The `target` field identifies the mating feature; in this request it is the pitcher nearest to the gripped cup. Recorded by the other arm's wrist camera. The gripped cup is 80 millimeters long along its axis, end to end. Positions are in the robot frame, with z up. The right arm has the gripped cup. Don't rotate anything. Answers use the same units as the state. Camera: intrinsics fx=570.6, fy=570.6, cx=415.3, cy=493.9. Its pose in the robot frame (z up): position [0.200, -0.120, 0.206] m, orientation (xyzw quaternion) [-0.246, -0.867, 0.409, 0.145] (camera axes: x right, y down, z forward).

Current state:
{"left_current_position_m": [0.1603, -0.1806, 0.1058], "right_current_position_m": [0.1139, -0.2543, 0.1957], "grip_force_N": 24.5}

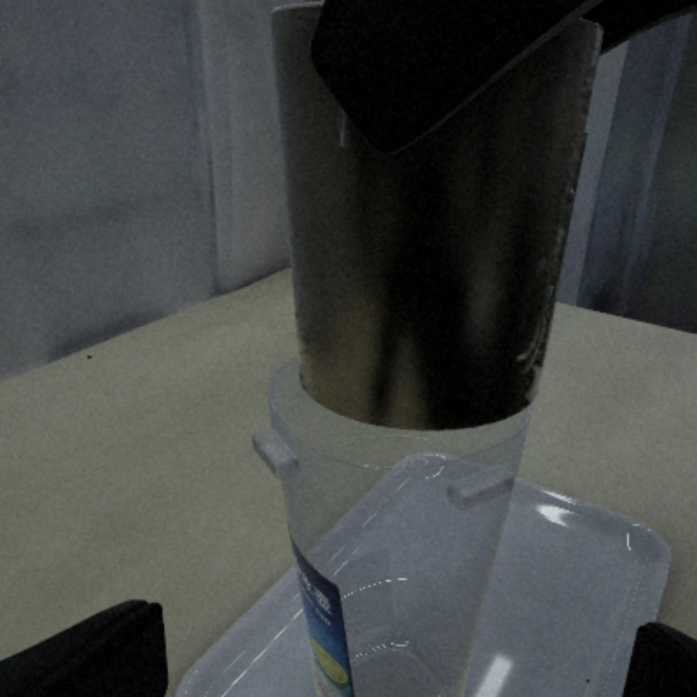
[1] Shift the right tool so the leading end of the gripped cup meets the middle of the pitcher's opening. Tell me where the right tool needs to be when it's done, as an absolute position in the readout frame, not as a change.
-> [0.1177, -0.2598, 0.1893]
